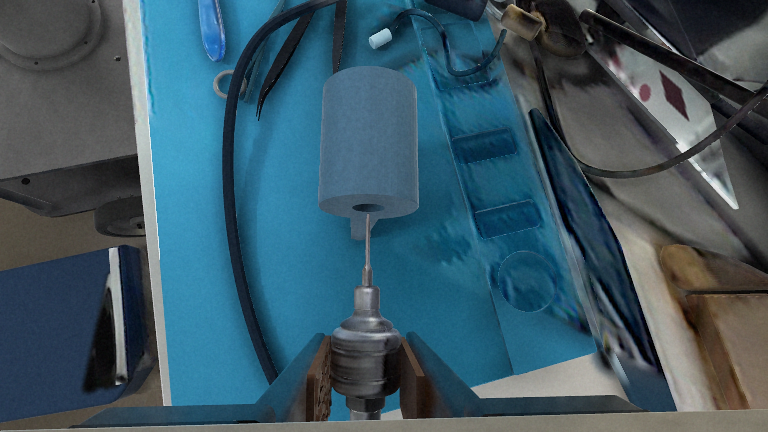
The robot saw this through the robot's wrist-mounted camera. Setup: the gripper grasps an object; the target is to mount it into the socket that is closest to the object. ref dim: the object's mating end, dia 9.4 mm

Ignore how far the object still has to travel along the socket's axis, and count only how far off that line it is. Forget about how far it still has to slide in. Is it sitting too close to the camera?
Yes

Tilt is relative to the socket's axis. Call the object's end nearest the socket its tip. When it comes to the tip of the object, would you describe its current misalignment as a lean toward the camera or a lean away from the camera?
Toward
